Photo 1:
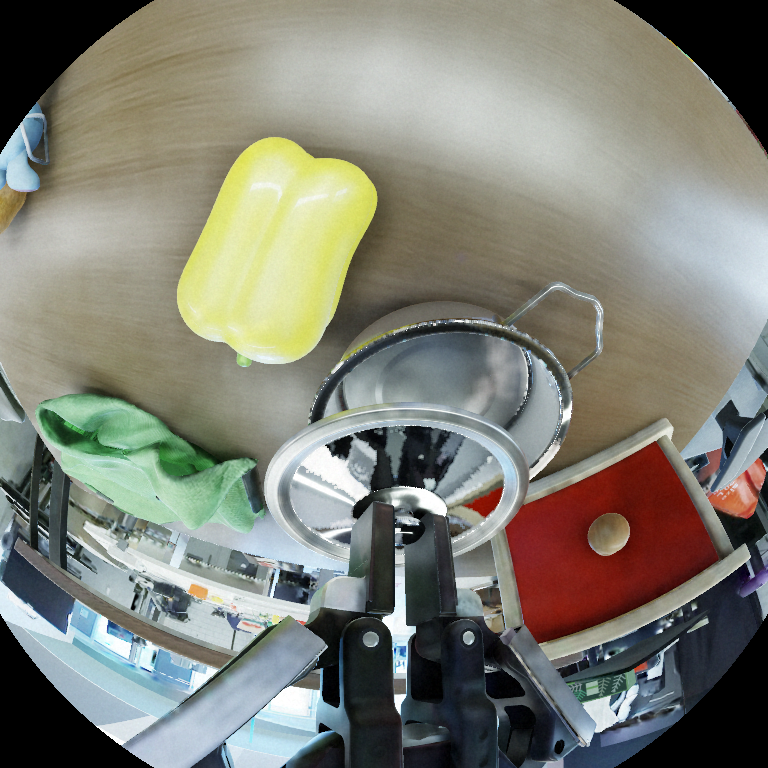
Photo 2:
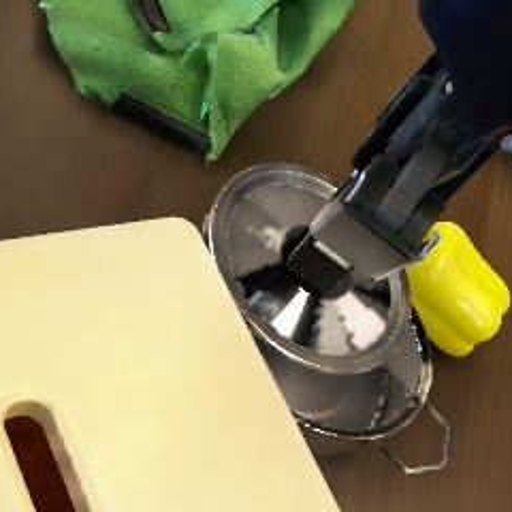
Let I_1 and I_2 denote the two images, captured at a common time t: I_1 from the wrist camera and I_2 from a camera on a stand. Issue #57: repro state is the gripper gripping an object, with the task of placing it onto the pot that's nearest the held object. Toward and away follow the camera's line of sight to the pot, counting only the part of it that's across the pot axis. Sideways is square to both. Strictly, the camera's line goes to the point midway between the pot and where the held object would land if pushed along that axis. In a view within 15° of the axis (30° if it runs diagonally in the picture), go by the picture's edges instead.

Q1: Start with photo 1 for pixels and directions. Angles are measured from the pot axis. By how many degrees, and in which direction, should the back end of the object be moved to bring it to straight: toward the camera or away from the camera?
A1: 5°, away from the camera
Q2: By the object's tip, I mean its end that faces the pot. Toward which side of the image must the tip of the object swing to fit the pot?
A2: Right
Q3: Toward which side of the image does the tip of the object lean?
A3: Left
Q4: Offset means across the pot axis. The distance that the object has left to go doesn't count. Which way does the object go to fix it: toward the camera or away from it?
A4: Toward the camera, 15 mm.
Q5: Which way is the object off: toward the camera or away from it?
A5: Away from the camera, 15 mm.
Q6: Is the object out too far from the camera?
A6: Yes
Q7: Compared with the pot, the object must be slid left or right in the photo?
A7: Right
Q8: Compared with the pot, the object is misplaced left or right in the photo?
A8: Left
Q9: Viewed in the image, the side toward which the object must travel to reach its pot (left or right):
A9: Right
